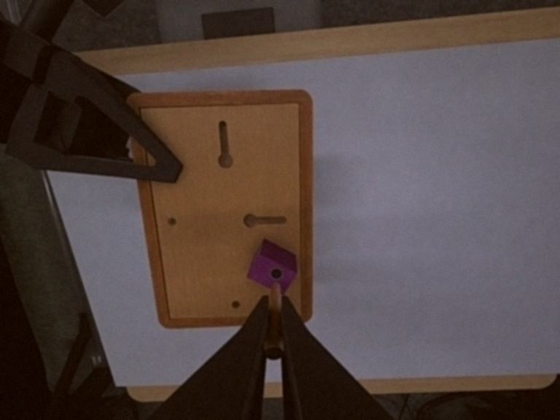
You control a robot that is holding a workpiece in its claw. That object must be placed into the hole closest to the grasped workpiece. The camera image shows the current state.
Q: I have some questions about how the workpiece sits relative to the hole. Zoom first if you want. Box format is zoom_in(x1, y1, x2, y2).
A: zoom_in(220, 240, 320, 340)
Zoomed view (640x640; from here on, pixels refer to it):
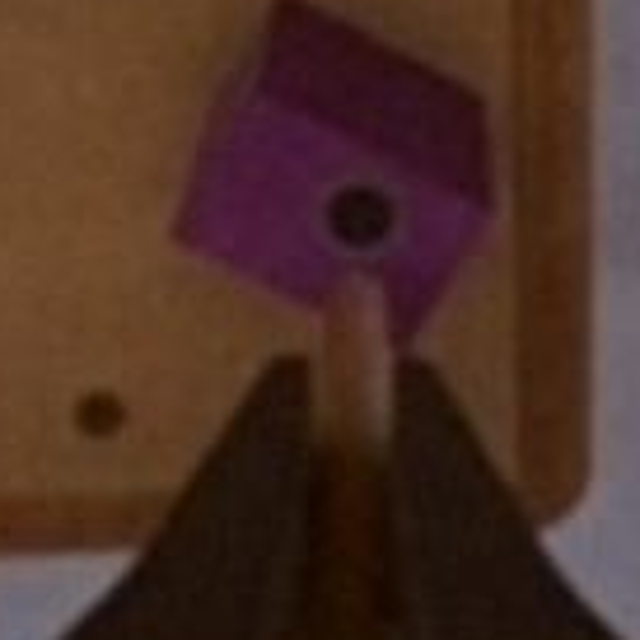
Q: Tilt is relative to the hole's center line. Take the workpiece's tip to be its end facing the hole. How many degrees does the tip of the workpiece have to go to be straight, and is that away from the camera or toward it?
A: 5°, away from the camera
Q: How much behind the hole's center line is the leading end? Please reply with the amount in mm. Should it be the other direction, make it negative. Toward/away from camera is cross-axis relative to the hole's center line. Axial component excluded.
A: 2.0
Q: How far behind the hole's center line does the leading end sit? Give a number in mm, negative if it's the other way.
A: 2.0
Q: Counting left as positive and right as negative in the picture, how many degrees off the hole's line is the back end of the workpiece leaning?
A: -2°
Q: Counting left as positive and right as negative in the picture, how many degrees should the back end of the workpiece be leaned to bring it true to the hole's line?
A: 2°
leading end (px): (354, 297)
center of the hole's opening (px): (360, 216)
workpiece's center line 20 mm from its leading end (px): (349, 469)
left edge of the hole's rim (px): (323, 214)
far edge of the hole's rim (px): (357, 249)
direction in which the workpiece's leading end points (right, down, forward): [0.00, -0.32, 0.95]
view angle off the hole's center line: 30°
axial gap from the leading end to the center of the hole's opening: 10.3 mm
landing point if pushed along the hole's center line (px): (358, 235)
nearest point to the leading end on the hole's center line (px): (355, 277)
